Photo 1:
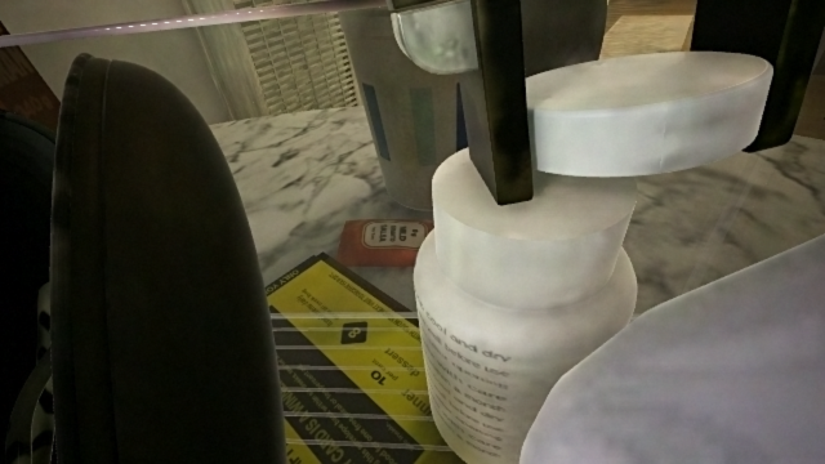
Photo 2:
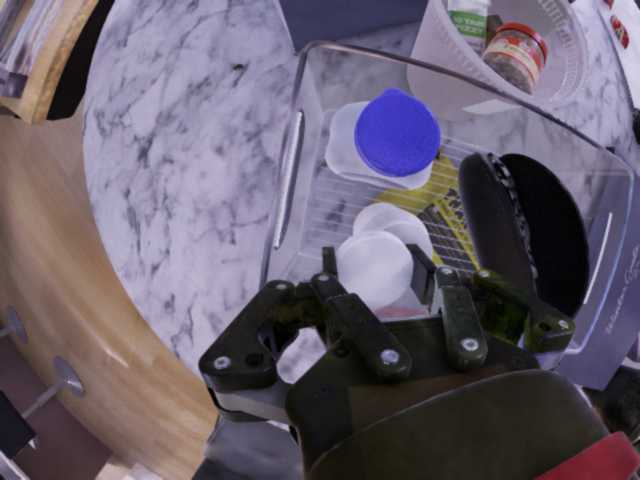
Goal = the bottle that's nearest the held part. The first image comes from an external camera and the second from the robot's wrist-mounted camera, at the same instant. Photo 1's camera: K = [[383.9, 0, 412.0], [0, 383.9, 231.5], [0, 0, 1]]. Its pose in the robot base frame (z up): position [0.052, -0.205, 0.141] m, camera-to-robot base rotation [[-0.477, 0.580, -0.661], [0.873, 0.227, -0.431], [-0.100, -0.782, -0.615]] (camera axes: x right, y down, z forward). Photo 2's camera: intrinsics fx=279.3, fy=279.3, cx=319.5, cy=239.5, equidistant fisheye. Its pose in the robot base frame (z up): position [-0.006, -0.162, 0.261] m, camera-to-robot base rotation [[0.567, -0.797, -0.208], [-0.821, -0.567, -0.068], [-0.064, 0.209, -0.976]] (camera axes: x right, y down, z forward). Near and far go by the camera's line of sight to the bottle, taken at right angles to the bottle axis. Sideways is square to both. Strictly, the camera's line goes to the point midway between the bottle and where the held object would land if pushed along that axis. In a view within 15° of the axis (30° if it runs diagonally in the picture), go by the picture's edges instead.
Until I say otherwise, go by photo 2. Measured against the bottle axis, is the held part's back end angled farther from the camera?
yes
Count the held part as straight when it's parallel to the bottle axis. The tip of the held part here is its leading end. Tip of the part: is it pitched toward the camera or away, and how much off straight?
Toward, 10°
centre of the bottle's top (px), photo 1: [528, 178]
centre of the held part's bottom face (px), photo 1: [612, 133]
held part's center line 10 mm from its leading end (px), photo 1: [615, 84]
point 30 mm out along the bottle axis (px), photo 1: [544, 18]
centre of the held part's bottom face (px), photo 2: [371, 266]
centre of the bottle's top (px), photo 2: [402, 256]
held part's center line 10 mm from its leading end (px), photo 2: [374, 274]
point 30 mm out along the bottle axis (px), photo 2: [414, 271]
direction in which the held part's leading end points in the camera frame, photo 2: [-0.02, -0.36, 0.93]
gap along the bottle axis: 5.1 mm
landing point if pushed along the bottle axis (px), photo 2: [370, 264]
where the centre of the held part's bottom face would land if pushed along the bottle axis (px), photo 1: [607, 154]
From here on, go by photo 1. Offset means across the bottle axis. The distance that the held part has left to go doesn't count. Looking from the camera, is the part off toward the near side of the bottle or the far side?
Far side
